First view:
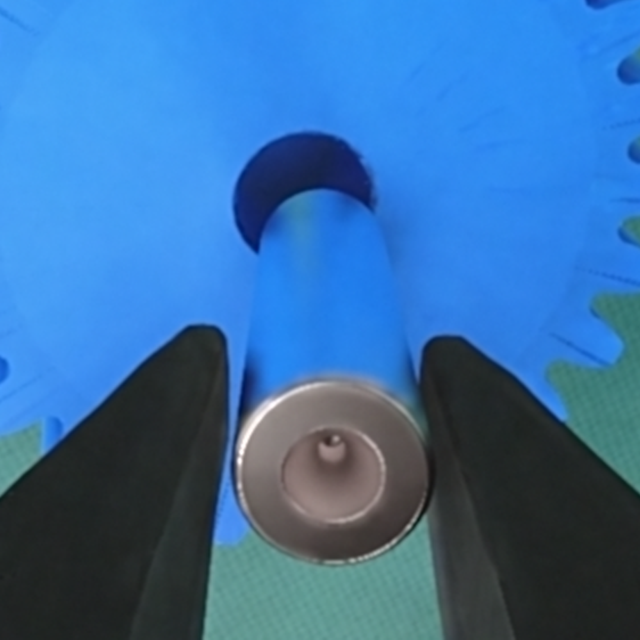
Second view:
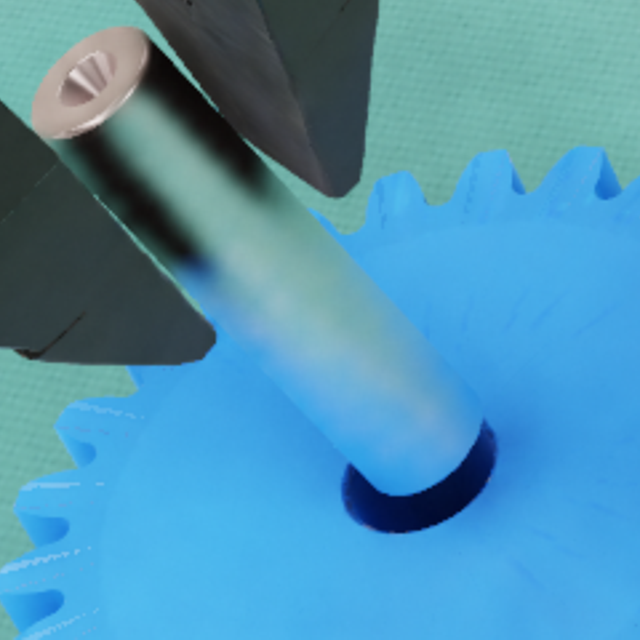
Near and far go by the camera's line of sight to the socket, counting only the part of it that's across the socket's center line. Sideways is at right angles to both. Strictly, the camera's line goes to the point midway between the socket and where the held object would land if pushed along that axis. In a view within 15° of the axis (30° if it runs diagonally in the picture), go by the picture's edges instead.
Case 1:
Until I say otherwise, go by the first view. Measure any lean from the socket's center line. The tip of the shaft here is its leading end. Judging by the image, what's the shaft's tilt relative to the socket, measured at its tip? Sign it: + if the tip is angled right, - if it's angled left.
5.9°
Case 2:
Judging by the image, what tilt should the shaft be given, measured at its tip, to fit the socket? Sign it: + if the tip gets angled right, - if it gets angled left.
-5.9°
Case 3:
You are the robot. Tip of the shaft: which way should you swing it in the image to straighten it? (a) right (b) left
b
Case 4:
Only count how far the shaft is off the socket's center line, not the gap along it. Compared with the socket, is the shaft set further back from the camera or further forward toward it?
Further back
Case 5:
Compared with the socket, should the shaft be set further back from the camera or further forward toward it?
Further forward
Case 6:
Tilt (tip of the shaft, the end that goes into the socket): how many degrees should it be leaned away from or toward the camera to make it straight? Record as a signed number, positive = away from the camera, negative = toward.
-12.2°
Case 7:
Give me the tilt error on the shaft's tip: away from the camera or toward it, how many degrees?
Away from the camera, 12.2°
